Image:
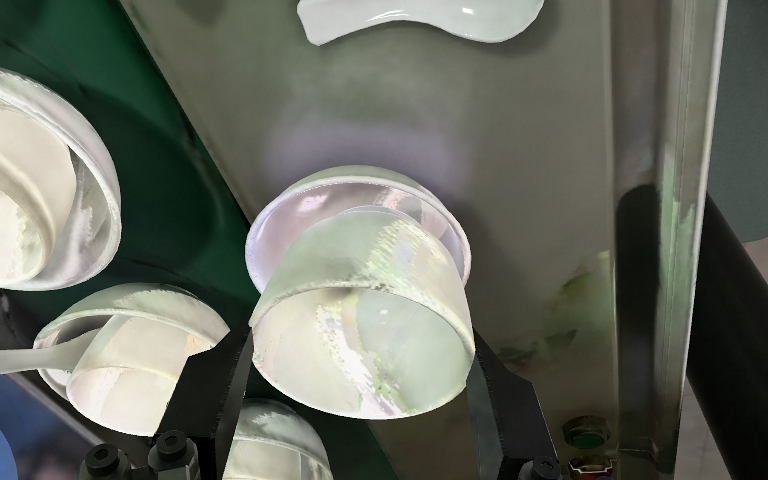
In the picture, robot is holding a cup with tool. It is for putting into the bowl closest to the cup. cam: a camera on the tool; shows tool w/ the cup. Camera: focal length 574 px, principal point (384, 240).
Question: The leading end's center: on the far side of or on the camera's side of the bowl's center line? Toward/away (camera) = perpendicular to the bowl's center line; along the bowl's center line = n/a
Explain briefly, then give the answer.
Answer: Leading end at (375, 248), bowl at (358, 268)
Gap along the axis ≈ 4.0 mm
Pushed straight in, it lands at (376, 240)
Its miss has a component of 28.6 px towards the camera
Scale that way ≈ 1.87 px/mm
Offset = 28.6 / 1.87 = 15.3 mm
Answer: Camera's side
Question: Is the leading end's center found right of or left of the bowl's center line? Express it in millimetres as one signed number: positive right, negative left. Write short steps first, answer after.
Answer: Leading end at (375, 248), bowl at (358, 268)
Gap along the axis ≈ 4.0 mm
Pushed straight in, it lands at (376, 240)
Its miss has a component of 16.5 px right
Scale that way ≈ 2.6 px/mm
Offset = 16.5 / 2.6 = 6.3 mm
Answer: 6.3
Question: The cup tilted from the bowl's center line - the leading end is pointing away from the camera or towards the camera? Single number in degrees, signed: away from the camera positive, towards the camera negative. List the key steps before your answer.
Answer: Leading end at (375, 248)
50 mm back along its center line: (359, 360)
If it were straight, that would be at (371, 360)
The difference has a component of 1.5 px away from the camera
At about 1.94 px/mm, that's 1.5 / 1.94 = 0.8 mm
Its back end leans asin(0.8 / 50) = 1° that way, so its leading end points towards the camera
Answer: -1
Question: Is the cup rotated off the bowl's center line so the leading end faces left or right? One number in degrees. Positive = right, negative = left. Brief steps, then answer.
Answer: Leading end at (375, 248)
50 mm back along its center line: (359, 360)
If it were straight, that would be at (371, 360)
The difference has a component of 11.9 px left
At about 3.26 px/mm, that's 11.9 / 3.26 = 3.7 mm
Its back end leans asin(3.7 / 50) = 4° that way, so its leading end points right
Answer: 4
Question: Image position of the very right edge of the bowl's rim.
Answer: (464, 274)
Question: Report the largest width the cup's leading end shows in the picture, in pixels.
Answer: 113 px
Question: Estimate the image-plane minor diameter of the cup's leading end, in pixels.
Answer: 81 px
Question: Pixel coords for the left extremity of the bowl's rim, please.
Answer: (251, 262)
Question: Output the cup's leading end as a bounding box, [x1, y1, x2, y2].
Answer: [319, 204, 432, 286]
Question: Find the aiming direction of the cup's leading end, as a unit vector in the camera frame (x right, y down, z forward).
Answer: [0.09, -0.68, 0.73]
